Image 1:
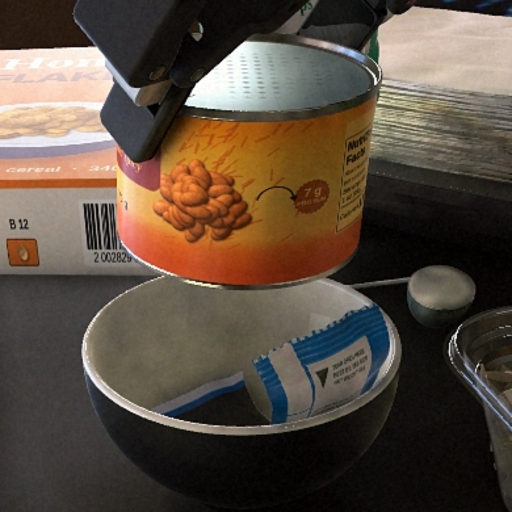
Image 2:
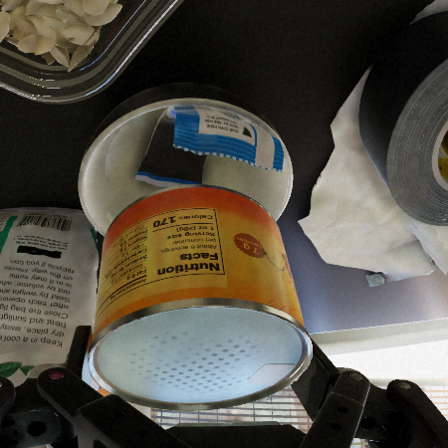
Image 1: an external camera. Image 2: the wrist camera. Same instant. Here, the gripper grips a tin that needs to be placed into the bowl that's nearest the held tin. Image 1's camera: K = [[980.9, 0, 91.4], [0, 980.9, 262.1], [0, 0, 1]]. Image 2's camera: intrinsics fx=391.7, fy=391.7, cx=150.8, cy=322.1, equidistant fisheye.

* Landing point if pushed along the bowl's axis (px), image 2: (186, 195)

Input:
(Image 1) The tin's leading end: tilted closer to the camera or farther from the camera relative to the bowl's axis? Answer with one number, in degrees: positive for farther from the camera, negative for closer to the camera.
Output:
1
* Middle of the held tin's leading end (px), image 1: (236, 231)

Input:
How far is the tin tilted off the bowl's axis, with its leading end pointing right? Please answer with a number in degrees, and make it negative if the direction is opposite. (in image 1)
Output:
-4

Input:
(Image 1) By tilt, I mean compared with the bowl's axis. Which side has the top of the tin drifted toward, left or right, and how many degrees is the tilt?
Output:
Right, 4°
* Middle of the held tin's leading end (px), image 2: (192, 256)
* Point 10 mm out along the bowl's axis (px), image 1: (237, 312)
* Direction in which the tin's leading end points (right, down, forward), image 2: [0.01, -0.84, 0.55]
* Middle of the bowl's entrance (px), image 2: (187, 195)
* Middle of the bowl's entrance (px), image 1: (237, 335)
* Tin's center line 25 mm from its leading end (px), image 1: (239, 165)
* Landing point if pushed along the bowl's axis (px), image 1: (238, 335)
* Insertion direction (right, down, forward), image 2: [-0.02, -0.87, 0.50]
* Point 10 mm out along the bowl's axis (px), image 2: (188, 207)
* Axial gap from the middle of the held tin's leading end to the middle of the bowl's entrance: 42.6 mm
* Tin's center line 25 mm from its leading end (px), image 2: (196, 299)

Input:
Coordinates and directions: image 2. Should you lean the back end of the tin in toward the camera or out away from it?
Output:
away

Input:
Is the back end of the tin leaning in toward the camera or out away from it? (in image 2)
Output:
toward
